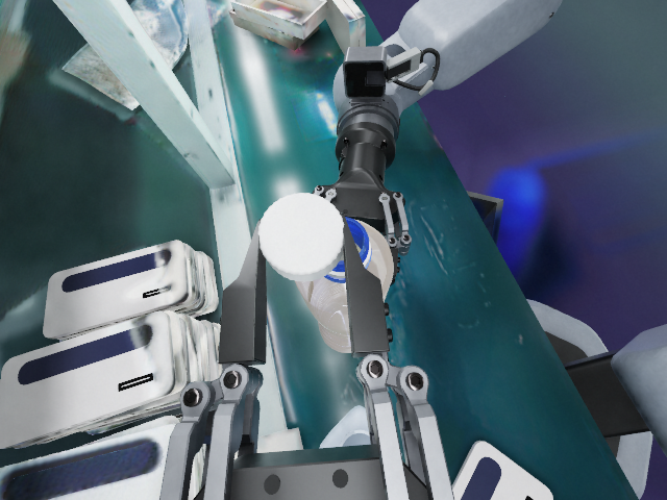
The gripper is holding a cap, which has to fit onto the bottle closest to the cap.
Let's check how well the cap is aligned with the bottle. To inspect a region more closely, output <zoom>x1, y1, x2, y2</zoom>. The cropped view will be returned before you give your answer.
<zoom>240, 160, 460, 380</zoom>
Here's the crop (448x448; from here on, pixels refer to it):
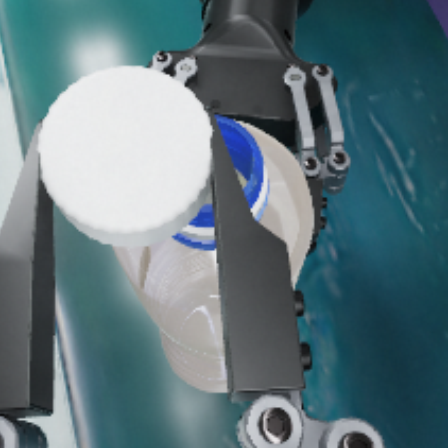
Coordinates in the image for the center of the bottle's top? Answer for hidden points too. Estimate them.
(206, 161)
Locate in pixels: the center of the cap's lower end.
(132, 167)
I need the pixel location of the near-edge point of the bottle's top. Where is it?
(217, 211)
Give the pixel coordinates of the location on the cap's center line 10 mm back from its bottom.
(127, 153)
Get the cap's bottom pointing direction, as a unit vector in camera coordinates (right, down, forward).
[0.00, 0.28, 0.96]
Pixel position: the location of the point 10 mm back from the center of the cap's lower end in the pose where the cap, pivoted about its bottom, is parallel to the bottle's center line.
(125, 146)
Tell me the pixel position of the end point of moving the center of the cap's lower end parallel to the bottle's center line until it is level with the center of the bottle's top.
(147, 216)
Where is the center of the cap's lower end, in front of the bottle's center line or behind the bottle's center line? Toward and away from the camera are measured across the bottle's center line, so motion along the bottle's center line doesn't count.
In front
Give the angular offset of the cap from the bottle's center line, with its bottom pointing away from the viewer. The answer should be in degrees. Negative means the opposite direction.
9
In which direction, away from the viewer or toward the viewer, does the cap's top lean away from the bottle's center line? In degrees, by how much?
9° toward
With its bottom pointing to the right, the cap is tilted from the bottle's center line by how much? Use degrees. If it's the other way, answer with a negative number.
-2
